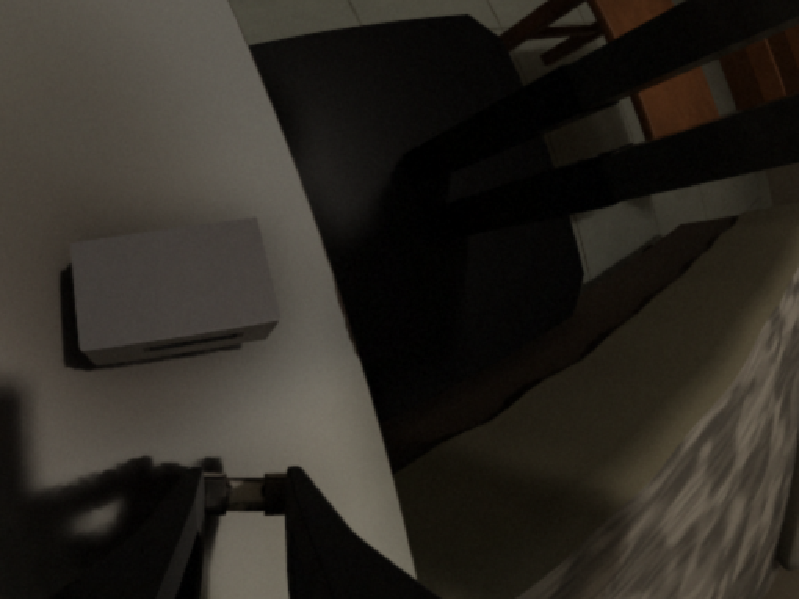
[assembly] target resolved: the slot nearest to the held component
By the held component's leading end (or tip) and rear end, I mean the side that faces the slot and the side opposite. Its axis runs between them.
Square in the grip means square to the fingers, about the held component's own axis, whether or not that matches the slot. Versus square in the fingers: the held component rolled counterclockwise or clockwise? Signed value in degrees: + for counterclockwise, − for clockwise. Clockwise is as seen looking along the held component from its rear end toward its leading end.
-1

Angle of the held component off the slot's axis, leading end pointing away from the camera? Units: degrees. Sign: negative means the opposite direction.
9

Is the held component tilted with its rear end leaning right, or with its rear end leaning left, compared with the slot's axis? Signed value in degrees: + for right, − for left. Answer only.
-12

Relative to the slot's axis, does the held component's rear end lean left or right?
Left

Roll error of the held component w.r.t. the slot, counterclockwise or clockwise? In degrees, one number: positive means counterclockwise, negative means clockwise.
6

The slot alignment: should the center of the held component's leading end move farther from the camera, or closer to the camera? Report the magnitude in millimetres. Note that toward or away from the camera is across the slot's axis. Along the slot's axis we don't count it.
Closer, 3 mm

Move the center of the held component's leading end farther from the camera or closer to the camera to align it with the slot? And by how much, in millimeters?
Closer, 3 mm

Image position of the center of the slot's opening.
(194, 342)

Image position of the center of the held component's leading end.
(245, 473)

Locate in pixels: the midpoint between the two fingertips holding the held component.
(245, 486)

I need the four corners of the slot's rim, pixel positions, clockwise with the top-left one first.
(150, 347), (237, 333), (235, 337), (151, 350)

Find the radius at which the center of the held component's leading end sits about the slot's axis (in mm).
7 mm
